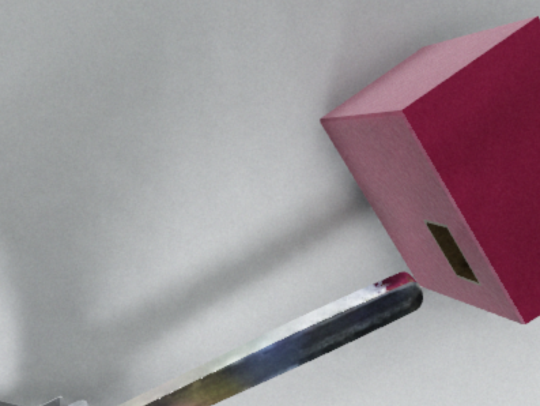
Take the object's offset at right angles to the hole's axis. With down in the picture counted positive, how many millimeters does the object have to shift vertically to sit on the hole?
-2.4 mm
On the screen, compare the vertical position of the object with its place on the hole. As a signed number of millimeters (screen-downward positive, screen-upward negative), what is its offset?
+2.4 mm
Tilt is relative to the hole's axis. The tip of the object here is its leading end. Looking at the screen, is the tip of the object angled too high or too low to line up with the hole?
Too low
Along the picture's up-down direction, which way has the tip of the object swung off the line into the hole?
Downward
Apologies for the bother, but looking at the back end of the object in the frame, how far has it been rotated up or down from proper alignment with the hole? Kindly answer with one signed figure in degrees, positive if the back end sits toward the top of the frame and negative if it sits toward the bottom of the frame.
+9°
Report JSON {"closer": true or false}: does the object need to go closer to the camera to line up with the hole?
{"closer": true}
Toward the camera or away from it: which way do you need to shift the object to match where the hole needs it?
Toward
